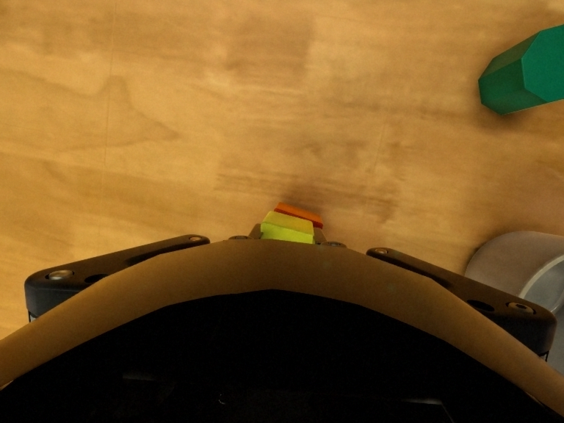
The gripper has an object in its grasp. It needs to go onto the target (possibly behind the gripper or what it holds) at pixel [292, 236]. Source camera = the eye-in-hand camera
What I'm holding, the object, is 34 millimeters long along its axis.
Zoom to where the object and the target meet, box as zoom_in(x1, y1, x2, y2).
zoom_in(240, 160, 380, 300)
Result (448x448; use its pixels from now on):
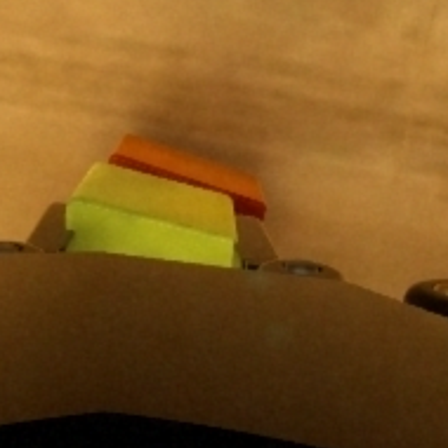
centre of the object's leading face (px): (158, 247)
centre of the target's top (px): (166, 244)
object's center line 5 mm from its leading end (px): (157, 254)
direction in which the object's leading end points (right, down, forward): [0.07, -0.17, 0.98]
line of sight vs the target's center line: 14.3°
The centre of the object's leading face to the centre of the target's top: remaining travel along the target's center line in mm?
Can't tell exactly when looking along the axis: about 0 to 10 mm. A look from the side would help.
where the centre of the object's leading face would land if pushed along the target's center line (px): (158, 245)
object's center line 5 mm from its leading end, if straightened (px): (156, 253)
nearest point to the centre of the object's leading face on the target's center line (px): (166, 245)
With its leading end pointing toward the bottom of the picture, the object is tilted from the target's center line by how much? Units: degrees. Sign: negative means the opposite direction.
-1.0
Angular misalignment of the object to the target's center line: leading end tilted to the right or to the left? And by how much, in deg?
left, 0.6°
